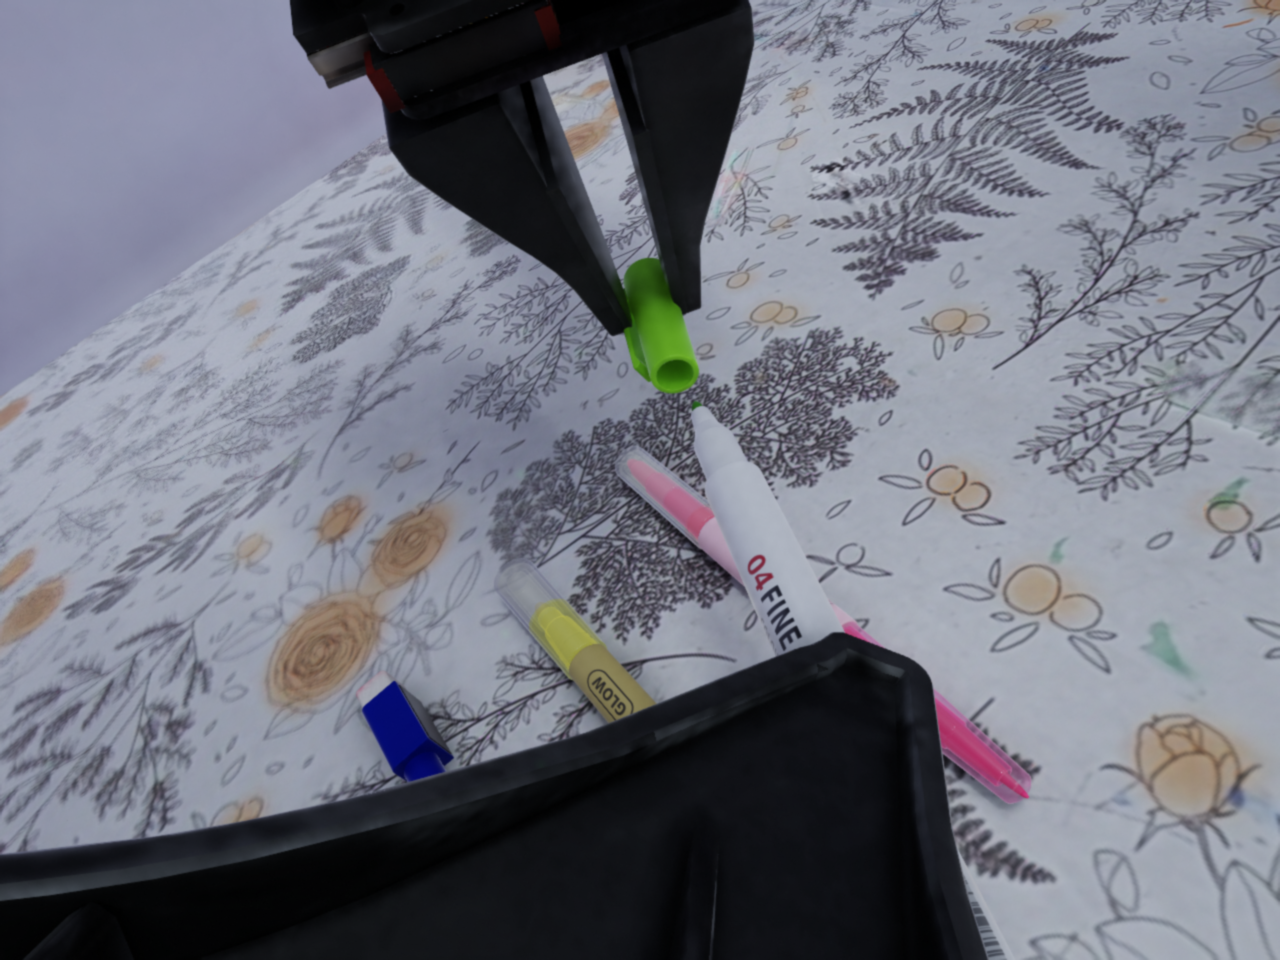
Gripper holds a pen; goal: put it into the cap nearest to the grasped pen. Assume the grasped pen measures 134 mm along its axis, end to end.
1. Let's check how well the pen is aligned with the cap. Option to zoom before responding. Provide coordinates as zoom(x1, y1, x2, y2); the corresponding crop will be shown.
zoom(540, 200, 920, 580)
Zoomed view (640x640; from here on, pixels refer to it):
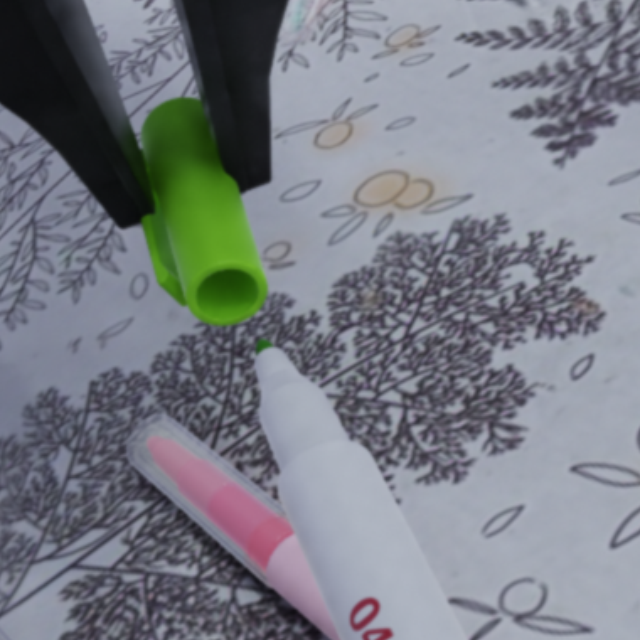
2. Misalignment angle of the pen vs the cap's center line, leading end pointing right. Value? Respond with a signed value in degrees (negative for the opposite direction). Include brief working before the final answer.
Leading end at [260, 340]
30 mm back along its center line: [346, 520]
If it were straight, that would be at [318, 533]
The difference has a component of 29.9 px right
At about 10.23 px/mm, that's 29.9 / 10.23 = 2.9 mm
Its tail end leans asin(2.9 / 30) = 6° that way, so its leading end points left
So: -6
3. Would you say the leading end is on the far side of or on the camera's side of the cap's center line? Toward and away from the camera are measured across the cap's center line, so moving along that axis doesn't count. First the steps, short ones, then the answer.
Leading end at [260, 340], cap at [227, 294]
Gap along the axis ≈ 26.3 mm
Pushed straight in, it lands at [221, 209]
Its miss has a component of 82.7 px towards the camera
Scale that way ≈ 6.16 px/mm
Offset = 82.7 / 6.16 = 13.4 mm
So: camera's side
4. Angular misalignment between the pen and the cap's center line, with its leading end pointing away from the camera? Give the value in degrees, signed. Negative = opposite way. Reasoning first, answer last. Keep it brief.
If it were straight, the pen would be seen about 41° from end-on
It's seen about 41° from end-on
Its tail end leans 41 - 41 = 0°
So: 0
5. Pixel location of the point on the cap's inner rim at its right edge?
[257, 285]
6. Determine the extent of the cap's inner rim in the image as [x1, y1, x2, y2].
[196, 268, 257, 319]
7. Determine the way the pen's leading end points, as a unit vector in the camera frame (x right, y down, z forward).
[-0.23, -0.66, 0.72]
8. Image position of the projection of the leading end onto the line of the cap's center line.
[264, 427]
